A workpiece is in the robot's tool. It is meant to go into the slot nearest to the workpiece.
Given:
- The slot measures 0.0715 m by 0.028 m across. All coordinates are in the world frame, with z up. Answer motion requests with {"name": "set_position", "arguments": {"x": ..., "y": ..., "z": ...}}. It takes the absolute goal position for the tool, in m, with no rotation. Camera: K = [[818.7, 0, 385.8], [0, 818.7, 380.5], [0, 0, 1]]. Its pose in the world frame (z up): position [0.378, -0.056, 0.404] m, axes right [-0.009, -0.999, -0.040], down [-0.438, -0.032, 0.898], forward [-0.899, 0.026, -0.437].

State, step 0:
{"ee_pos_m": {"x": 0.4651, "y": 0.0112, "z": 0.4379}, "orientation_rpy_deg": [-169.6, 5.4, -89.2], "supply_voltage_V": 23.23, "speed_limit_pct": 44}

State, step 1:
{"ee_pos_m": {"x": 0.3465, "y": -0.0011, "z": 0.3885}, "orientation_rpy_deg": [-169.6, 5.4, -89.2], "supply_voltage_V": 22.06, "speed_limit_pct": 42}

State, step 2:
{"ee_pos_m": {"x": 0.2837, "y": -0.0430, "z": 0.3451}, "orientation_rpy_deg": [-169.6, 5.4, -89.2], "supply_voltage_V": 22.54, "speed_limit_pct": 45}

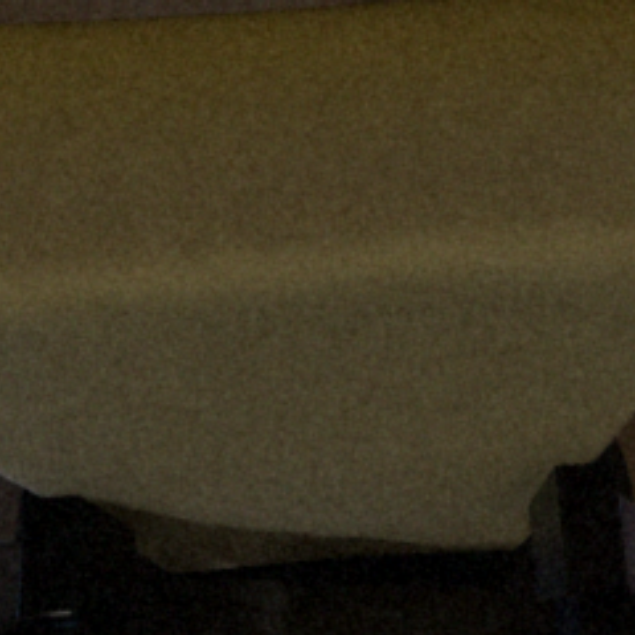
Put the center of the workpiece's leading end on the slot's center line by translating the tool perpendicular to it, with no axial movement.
{"name": "set_position", "arguments": {"x": 0.2837, "y": -0.0402, "z": 0.3462}}
